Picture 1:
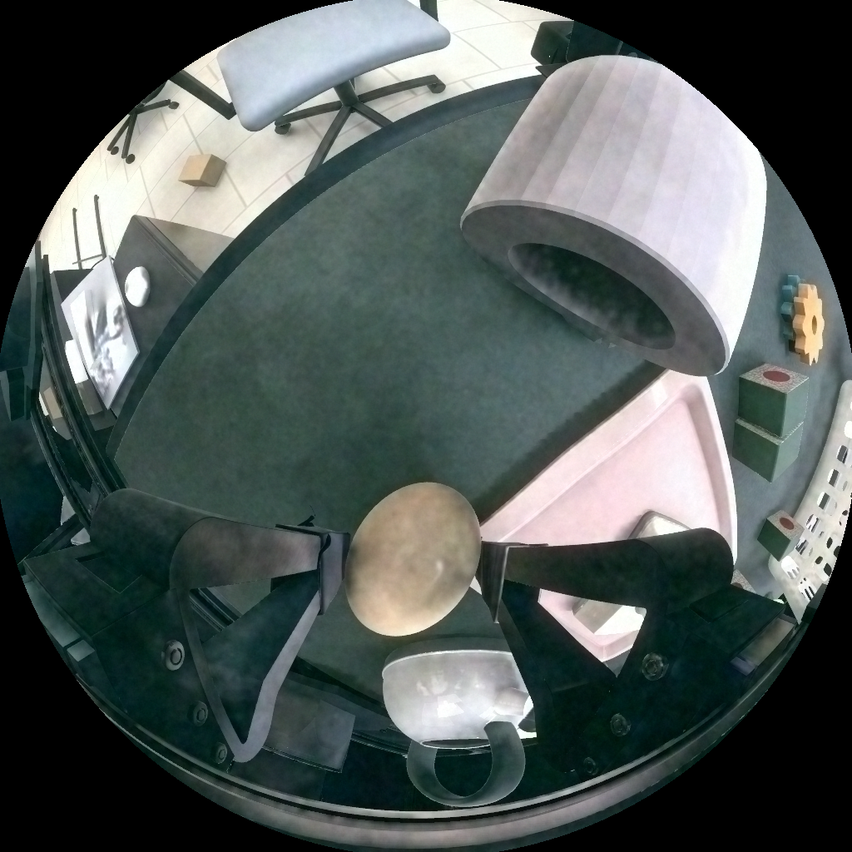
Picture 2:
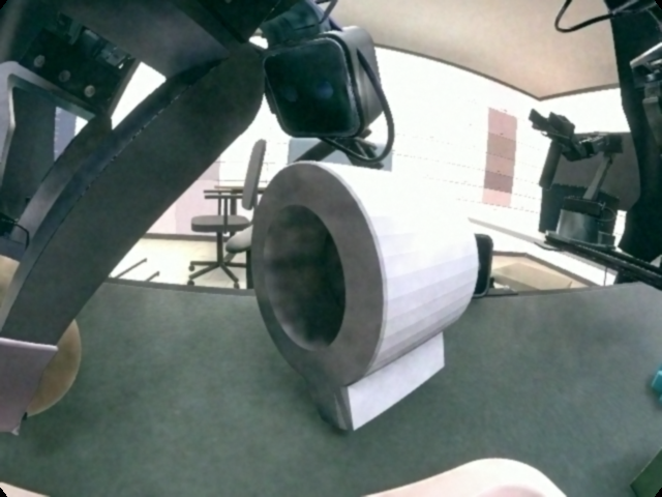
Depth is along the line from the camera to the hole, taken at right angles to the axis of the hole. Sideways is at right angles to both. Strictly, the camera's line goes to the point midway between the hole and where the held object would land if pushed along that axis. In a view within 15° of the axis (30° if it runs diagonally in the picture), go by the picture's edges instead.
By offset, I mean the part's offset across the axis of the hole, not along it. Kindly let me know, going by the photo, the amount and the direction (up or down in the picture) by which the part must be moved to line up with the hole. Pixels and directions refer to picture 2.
Up, 7.9 mm
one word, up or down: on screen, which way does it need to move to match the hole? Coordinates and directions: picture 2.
up
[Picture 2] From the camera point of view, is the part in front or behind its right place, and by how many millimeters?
Behind, 8.4 mm
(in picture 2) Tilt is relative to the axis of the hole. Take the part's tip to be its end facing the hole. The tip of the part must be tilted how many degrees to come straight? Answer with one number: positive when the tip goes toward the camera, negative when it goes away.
+6.4°
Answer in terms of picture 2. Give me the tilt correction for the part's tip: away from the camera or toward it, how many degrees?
Toward the camera, 6.4°
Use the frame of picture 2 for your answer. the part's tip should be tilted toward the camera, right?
yes
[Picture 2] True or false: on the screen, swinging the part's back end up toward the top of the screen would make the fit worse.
True
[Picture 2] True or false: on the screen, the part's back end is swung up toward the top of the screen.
True
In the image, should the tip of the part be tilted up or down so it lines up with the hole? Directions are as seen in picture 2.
up
